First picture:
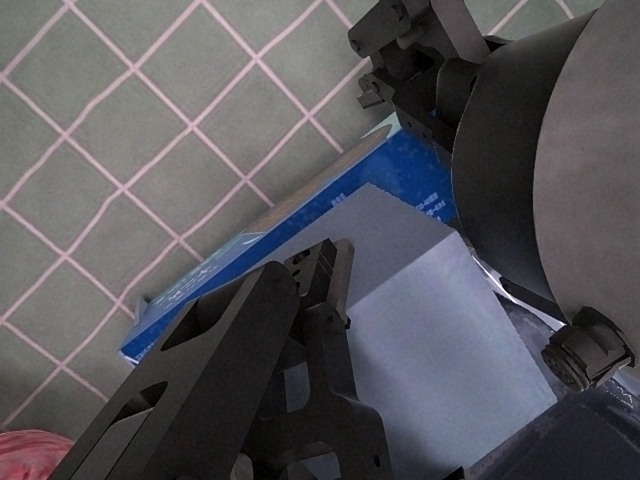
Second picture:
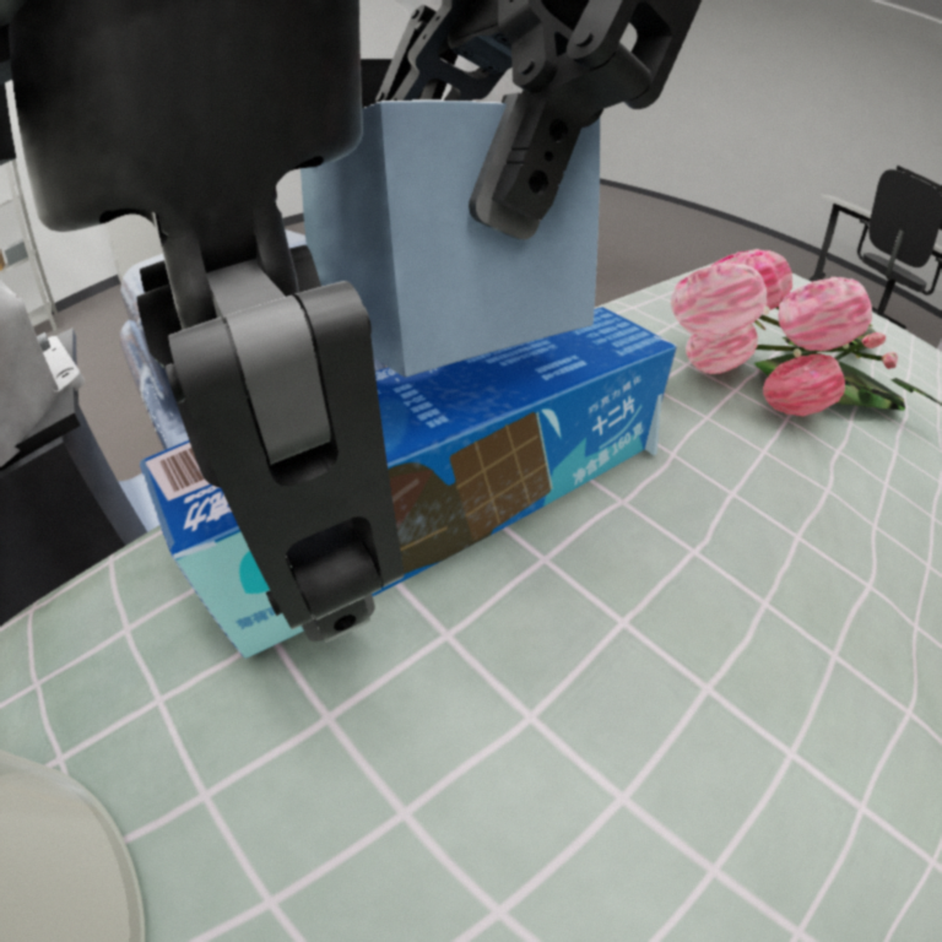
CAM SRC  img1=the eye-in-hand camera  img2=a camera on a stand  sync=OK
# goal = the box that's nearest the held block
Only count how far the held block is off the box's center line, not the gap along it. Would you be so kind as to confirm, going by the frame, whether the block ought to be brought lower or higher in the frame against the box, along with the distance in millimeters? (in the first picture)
Higher, 18.6 mm
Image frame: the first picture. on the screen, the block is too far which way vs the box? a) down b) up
a
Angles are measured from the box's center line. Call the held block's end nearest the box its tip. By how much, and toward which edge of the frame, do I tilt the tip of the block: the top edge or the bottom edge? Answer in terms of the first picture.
6° toward the bottom edge
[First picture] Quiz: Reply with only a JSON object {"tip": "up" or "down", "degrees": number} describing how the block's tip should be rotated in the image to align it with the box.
{"tip": "down", "degrees": 6}
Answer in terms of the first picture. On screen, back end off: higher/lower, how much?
Lower, 6°
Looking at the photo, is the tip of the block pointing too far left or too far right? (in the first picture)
It's pointing too far left.
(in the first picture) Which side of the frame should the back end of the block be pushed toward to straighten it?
Left
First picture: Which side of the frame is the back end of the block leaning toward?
Right
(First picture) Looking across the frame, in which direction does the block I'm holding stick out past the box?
To the right.
